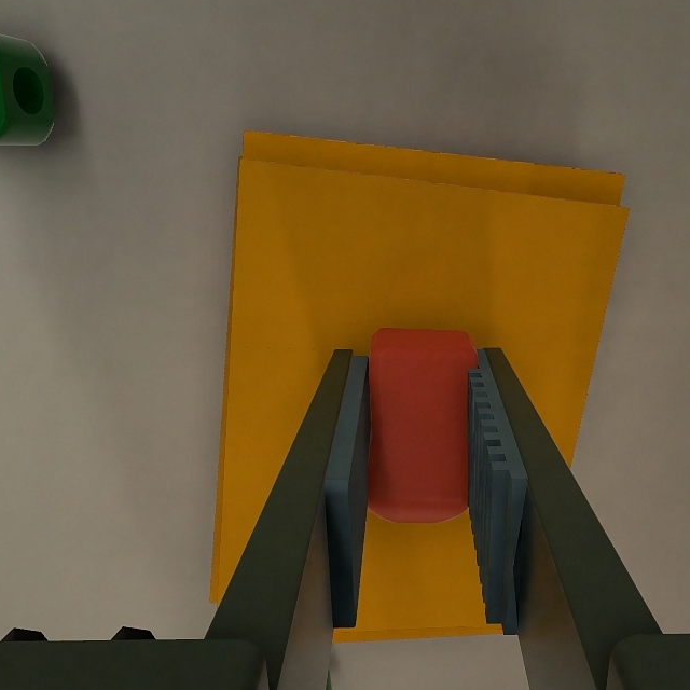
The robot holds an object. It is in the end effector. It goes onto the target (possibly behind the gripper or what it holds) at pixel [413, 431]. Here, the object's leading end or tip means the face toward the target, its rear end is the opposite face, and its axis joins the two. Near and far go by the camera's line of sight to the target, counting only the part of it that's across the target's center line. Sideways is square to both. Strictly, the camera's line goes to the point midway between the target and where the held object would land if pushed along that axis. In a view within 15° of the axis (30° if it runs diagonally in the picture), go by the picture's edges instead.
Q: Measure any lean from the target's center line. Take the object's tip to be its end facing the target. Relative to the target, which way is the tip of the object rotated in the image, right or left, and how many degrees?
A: Right, 12 degrees
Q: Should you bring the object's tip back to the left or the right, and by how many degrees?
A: The left, 12°
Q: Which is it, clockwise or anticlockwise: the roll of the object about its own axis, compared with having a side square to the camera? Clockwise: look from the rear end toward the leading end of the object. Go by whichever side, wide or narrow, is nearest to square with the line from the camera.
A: Clockwise
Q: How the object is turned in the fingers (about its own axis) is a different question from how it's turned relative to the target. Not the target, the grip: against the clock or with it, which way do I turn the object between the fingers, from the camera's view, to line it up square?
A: against
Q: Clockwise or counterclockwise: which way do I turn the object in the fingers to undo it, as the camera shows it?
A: counterclockwise
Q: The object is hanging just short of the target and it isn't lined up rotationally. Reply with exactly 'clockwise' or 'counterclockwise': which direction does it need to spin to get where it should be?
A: clockwise
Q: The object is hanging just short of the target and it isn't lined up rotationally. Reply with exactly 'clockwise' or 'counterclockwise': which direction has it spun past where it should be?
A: counterclockwise
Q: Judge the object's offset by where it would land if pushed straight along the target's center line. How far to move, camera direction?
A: 6.6 mm away from the camera.
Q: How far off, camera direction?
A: 6.6 mm too close to the camera.
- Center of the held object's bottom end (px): [417, 409]
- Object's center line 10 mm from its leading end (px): [419, 435]
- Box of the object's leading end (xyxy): [367, 327, 471, 482]
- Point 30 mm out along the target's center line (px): [454, 508]
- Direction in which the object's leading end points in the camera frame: [-0.02, -0.40, 0.92]
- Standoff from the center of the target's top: 4.7 mm
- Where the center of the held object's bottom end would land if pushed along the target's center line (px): [412, 400]
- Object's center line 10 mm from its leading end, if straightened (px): [429, 430]
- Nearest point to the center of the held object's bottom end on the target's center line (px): [419, 441]
